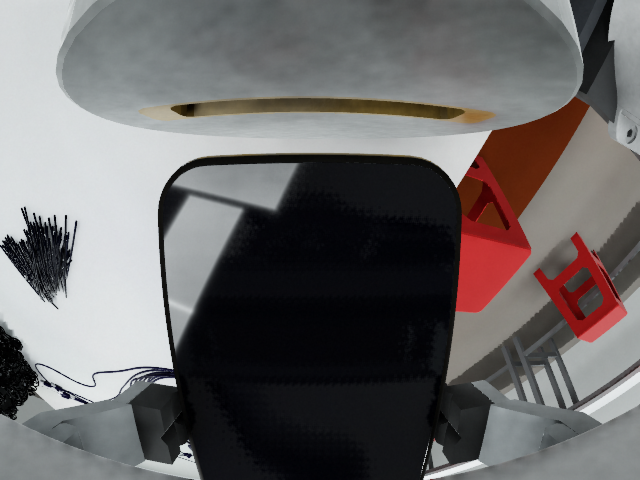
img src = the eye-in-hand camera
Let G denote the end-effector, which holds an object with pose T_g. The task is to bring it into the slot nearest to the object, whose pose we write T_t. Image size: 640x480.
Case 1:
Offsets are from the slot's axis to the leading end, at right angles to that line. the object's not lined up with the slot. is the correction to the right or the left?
to the right
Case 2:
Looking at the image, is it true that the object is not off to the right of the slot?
Yes
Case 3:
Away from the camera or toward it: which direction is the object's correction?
Away from the camera.
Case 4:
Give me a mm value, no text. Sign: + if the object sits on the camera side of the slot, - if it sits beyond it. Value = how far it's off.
5.9
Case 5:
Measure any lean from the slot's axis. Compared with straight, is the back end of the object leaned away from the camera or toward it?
Toward the camera
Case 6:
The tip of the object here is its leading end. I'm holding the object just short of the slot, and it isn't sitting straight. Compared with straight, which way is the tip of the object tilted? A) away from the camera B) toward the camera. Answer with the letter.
A
